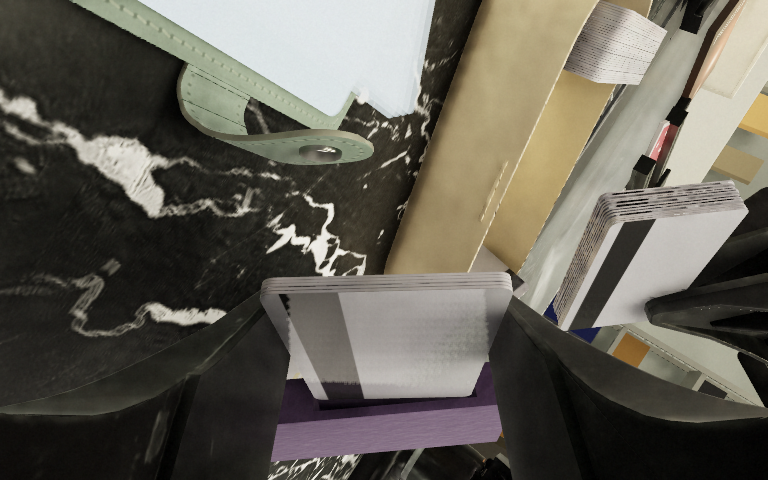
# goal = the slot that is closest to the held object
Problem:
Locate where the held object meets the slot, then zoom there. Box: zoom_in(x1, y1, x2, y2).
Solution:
zoom_in(230, 100, 570, 440)
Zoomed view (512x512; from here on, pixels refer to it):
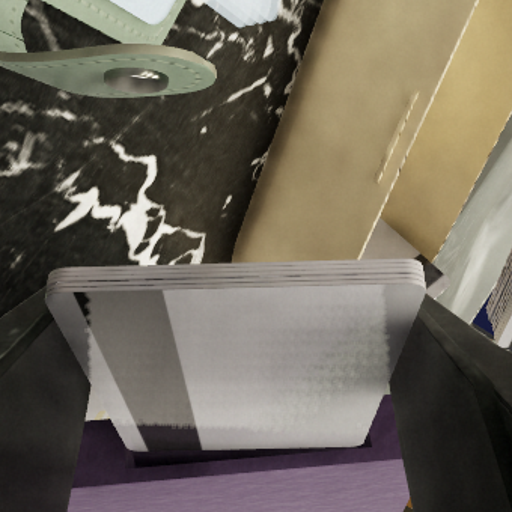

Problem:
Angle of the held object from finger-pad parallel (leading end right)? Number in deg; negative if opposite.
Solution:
0

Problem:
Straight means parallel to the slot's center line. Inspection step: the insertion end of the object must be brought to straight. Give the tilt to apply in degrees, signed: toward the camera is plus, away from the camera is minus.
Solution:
6°

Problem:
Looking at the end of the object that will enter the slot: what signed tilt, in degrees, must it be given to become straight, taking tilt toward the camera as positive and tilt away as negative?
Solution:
6°

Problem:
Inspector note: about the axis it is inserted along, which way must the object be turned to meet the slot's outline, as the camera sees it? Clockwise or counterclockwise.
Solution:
counterclockwise

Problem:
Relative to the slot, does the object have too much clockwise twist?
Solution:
Yes.

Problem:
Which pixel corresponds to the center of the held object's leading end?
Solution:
(245, 440)

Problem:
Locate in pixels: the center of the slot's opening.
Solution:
(247, 442)

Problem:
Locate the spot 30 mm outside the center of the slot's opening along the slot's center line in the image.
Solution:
(245, 387)

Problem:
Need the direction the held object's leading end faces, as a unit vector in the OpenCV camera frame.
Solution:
[0.03, 0.52, 0.85]

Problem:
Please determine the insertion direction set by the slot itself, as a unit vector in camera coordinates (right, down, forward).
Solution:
[0.03, 0.61, 0.79]

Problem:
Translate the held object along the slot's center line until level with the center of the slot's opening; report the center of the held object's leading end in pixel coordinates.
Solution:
(245, 443)
